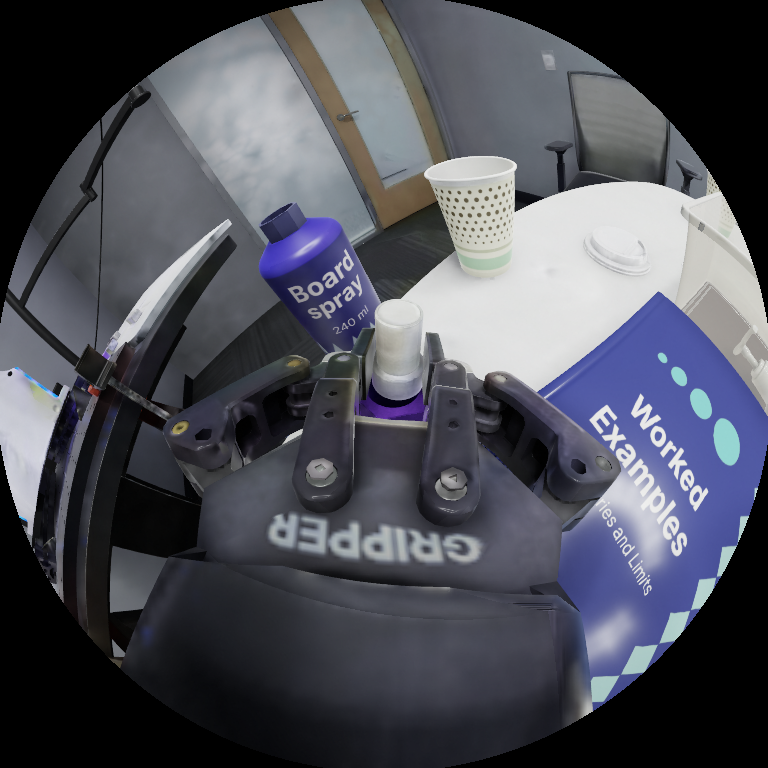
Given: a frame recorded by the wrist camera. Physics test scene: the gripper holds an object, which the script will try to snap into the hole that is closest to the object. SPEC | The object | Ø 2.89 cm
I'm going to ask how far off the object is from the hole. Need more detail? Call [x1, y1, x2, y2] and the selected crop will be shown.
[340, 280, 510, 450]
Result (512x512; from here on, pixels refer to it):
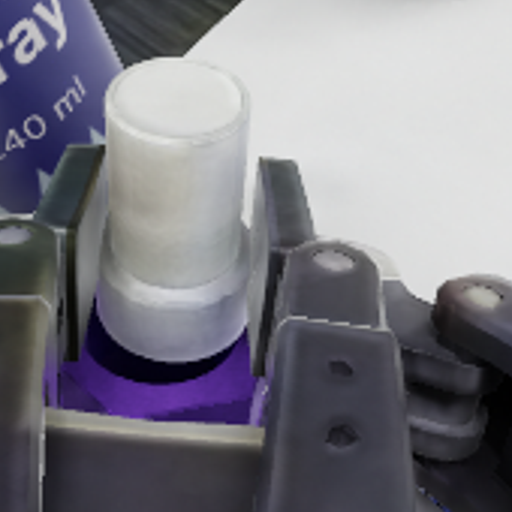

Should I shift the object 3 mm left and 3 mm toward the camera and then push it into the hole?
No. Tilt the object's tail end 4° away from the camera, pivoting on its leading end. Then make that move, and push it straight in.

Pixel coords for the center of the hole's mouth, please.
[159, 320]

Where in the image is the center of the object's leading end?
[173, 300]

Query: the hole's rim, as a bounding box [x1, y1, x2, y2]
[78, 264, 240, 384]

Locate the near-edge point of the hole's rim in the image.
[157, 385]

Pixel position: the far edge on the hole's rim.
[160, 263]

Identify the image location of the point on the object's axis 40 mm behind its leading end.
[178, 132]

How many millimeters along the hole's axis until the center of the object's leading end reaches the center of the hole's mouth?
3 mm

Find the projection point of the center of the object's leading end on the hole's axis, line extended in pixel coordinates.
[159, 311]
